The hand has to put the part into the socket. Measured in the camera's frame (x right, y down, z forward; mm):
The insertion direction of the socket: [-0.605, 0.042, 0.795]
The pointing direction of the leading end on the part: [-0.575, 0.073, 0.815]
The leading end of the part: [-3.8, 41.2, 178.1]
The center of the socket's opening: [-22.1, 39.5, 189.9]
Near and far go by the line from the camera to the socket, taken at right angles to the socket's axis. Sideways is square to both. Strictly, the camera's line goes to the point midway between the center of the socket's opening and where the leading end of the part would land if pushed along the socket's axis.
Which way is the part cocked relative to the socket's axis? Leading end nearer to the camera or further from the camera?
Further
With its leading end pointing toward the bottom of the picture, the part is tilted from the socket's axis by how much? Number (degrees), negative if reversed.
1
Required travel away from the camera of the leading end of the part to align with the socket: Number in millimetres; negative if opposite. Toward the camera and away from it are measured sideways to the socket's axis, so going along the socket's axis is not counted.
-7.8
